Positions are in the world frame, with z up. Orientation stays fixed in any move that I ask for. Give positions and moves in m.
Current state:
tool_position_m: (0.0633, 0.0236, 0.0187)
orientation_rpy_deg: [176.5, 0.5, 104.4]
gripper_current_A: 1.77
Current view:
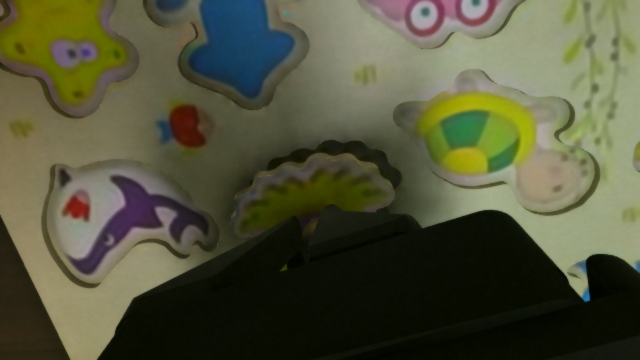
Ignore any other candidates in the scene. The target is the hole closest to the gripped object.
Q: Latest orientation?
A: [176.5, 0.5, 104.4]

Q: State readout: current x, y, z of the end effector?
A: (0.0633, 0.0236, 0.0187)
